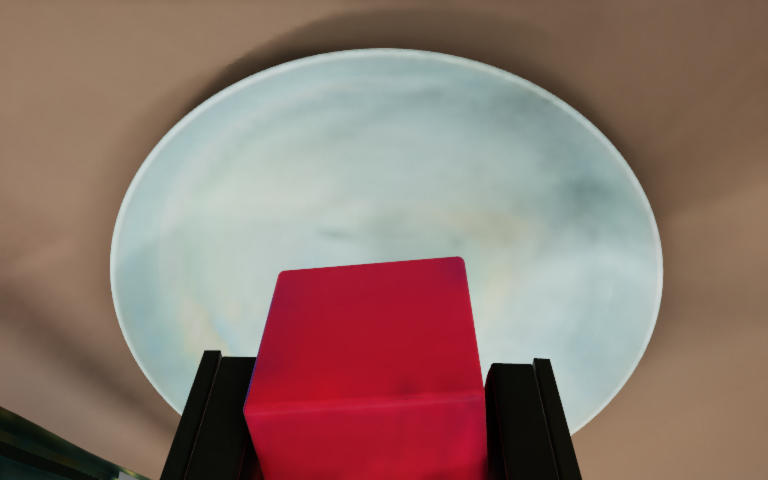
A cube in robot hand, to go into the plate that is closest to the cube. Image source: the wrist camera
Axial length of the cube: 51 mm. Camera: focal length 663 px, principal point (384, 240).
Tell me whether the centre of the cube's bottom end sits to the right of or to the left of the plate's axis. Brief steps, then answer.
Leading end at (380, 331), plate at (384, 319)
Gap along the axis ≈ 30.0 mm
Pushed straight in, it lands at (382, 270)
Its miss has a component of 3.8 px to the left
Scale that way ≈ 3.03 px/mm
Offset = 3.8 / 3.03 = 1.3 mm
Answer: Left

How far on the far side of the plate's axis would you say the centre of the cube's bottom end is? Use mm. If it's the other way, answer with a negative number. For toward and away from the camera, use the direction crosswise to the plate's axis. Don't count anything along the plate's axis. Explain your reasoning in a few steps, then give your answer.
Leading end at (380, 331), plate at (384, 319)
Gap along the axis ≈ 30.0 mm
Pushed straight in, it lands at (382, 270)
Its miss has a component of 48.9 px nearer to the camera
Scale that way ≈ 2.4 px/mm
Offset = 48.9 / 2.4 = 20.4 mm
Answer: -20.4

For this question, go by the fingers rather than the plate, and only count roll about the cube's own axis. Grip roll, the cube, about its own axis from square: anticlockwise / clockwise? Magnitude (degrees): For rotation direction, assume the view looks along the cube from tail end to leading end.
Anticlockwise, 8°

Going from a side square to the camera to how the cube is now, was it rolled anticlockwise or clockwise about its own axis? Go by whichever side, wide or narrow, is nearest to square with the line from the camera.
Anticlockwise
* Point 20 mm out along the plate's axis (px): (383, 360)
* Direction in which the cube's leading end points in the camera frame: [0.02, -0.53, 0.85]
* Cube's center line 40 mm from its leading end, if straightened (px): (376, 445)
